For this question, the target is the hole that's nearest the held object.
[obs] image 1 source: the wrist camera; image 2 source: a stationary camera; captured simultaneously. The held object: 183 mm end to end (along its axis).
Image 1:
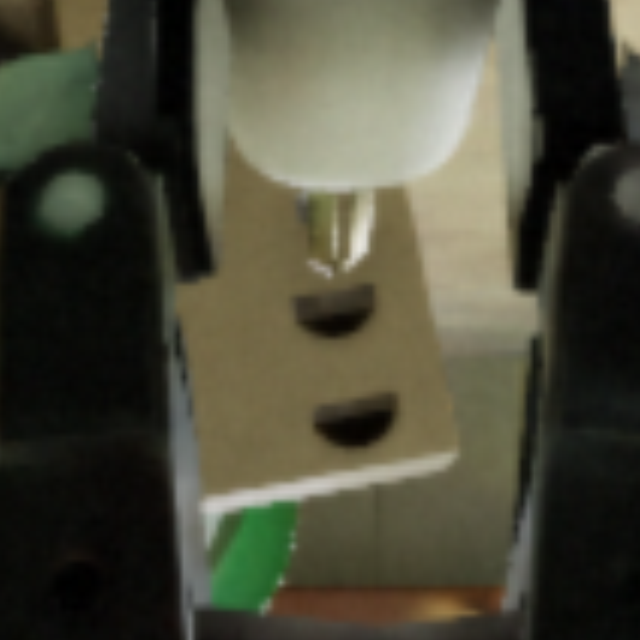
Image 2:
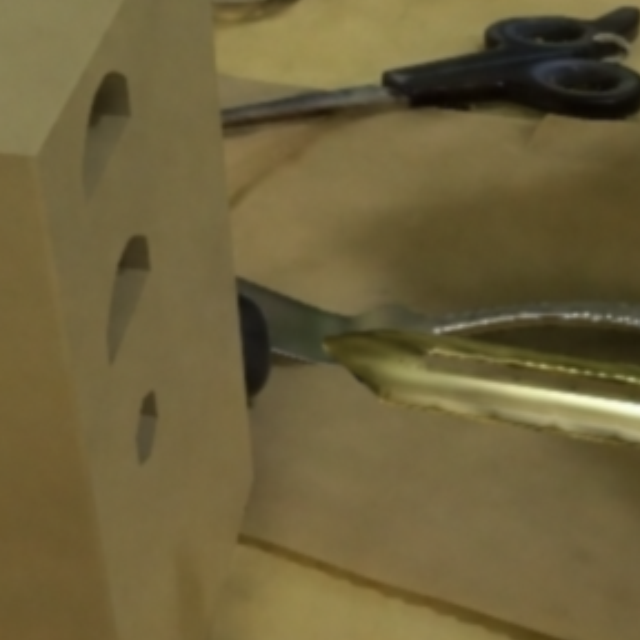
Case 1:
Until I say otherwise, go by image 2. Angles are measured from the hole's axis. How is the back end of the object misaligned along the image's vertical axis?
Tilted down

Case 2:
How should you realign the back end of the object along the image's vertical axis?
Tilt it up

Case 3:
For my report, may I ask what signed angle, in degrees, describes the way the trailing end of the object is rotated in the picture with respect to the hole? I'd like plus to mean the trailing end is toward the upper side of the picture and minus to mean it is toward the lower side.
-4°

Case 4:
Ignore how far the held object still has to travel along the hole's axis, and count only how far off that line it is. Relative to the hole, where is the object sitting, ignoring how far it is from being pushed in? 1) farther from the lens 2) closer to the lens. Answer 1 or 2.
1

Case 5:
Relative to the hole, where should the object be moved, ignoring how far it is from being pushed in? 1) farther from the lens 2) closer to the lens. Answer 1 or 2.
2

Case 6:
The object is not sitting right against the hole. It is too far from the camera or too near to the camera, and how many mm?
Too far from the camera, by 1.5 mm.

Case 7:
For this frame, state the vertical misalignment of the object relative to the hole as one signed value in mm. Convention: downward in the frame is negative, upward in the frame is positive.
-3.2 mm
